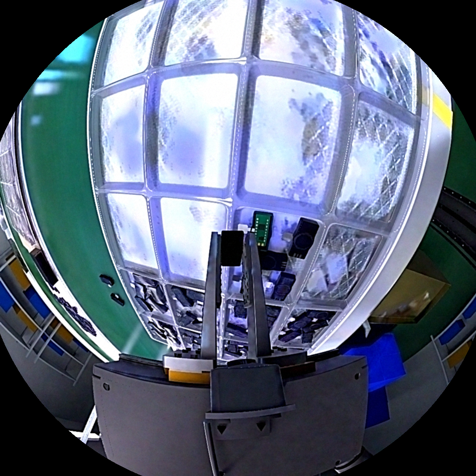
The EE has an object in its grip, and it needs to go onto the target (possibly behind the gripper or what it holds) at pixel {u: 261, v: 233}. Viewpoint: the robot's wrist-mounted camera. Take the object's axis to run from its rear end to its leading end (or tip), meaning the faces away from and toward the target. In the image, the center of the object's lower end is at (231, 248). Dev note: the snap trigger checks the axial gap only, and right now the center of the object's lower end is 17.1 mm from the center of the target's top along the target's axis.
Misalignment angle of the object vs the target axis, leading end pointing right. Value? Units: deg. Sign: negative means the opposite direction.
-14.0

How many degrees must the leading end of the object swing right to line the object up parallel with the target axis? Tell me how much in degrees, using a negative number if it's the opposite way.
14.0

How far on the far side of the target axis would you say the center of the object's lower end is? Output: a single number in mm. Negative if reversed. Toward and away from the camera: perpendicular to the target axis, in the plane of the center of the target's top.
9

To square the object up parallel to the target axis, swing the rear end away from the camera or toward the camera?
toward

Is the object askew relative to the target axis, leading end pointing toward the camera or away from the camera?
toward
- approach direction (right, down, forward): [0.16, -0.51, 0.85]
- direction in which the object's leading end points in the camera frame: [-0.06, -0.63, 0.77]
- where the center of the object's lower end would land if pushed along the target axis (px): (235, 236)
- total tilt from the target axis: 15.3°
